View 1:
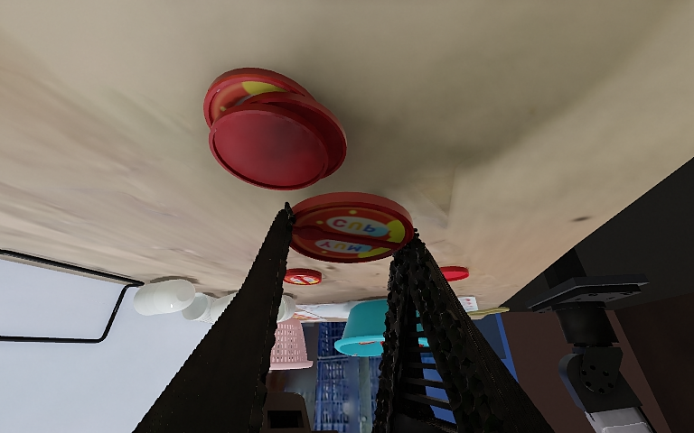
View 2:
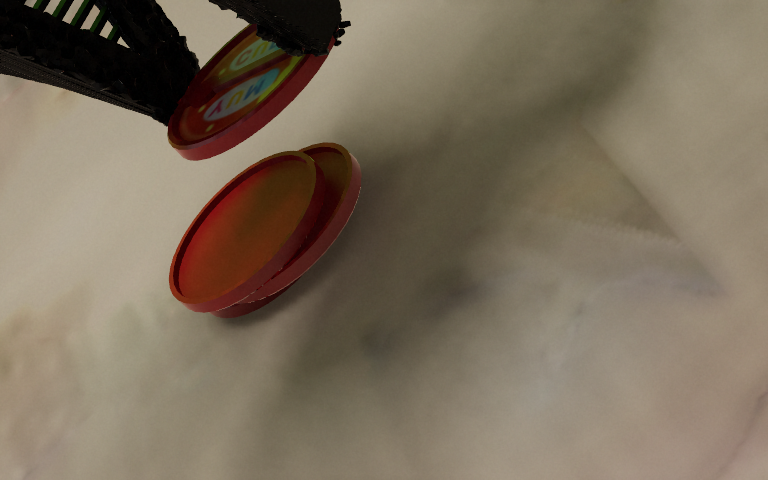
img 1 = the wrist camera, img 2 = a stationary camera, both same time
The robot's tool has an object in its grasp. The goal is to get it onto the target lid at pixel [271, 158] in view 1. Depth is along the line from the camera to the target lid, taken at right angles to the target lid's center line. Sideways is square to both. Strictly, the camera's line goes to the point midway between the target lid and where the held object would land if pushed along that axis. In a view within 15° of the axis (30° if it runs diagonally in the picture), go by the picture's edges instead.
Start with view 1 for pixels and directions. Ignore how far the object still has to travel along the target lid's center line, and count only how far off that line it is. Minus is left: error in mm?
34.2 mm

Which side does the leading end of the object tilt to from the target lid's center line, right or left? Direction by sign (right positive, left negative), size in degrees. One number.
0

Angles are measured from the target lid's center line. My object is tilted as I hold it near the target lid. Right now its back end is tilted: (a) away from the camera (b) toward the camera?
b

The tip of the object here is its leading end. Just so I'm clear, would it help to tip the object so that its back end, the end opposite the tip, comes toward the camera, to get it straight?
No
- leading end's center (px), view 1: [347, 230]
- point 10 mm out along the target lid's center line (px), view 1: [267, 176]
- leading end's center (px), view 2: [257, 82]
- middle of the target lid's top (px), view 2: [241, 225]
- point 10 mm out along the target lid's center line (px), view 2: [214, 201]
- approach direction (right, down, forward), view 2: [0.62, 0.61, 0.50]
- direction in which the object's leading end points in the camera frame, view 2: [0.61, 0.65, 0.45]
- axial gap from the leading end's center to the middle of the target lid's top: 32.5 mm
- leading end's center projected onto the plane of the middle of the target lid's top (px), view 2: [343, 169]
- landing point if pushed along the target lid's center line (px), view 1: [348, 165]

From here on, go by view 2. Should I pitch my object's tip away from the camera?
Yes.

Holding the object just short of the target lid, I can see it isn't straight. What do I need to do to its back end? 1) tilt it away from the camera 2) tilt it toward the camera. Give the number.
2
